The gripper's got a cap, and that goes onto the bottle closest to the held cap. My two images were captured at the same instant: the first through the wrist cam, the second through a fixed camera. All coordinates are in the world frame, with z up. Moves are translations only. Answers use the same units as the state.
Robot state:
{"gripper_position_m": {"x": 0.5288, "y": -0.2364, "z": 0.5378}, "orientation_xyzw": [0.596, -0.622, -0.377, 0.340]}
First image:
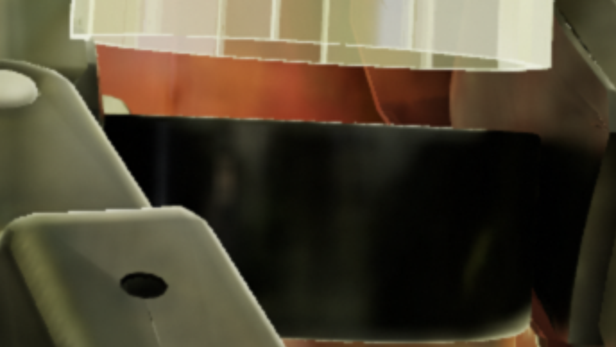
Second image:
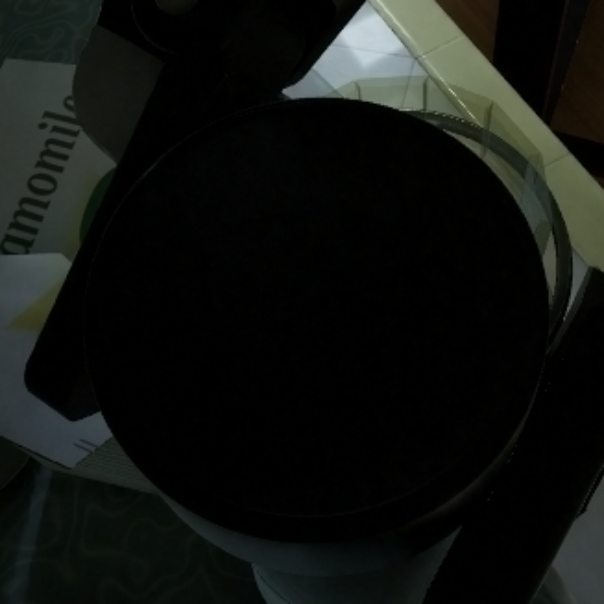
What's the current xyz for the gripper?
{"x": 0.5288, "y": -0.2364, "z": 0.5378}
